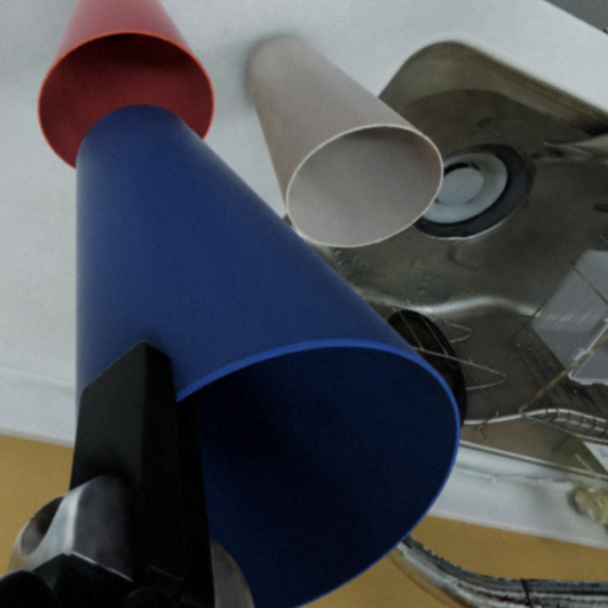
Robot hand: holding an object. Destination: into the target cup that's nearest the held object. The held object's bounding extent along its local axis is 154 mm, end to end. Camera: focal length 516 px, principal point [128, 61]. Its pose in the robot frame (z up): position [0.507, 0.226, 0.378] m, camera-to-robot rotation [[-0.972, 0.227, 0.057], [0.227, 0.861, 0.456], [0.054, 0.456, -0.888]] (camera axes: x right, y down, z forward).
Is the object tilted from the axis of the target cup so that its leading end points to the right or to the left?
Left
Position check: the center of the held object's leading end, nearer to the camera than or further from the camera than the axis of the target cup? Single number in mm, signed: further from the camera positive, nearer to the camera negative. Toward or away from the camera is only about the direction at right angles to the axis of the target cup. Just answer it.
16.7
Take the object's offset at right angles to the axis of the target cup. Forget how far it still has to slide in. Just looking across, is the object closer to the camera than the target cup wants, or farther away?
farther away
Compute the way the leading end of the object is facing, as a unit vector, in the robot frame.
[0.17, 0.10, -0.98]
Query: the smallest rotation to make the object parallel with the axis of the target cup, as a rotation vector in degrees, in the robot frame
[-6, 10, 0]
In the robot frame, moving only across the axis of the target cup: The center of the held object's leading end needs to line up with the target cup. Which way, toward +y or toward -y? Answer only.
-y
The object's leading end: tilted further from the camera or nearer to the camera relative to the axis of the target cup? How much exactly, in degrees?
7 degrees further
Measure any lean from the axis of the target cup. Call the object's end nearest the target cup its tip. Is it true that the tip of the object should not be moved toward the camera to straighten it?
No
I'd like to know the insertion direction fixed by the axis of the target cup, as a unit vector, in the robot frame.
[0.00, 0.00, -1.00]
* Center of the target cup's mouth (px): [126, 111]
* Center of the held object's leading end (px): [135, 157]
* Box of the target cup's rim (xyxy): [39, 32, 212, 179]
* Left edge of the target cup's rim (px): [40, 120]
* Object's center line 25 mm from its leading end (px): [147, 184]
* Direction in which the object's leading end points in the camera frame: [-0.19, -0.32, 0.93]
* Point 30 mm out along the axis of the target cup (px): [130, 146]
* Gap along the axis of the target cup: 16.9 mm
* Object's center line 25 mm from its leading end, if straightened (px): [139, 191]
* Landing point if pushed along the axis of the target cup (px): [133, 137]
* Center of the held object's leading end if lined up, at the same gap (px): [128, 130]
